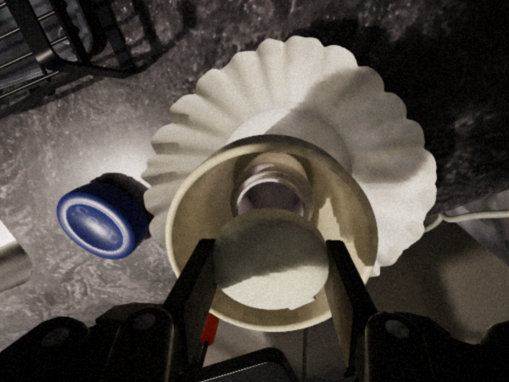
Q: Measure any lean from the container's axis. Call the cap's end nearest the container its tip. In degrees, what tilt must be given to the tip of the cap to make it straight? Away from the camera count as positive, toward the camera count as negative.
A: +10°
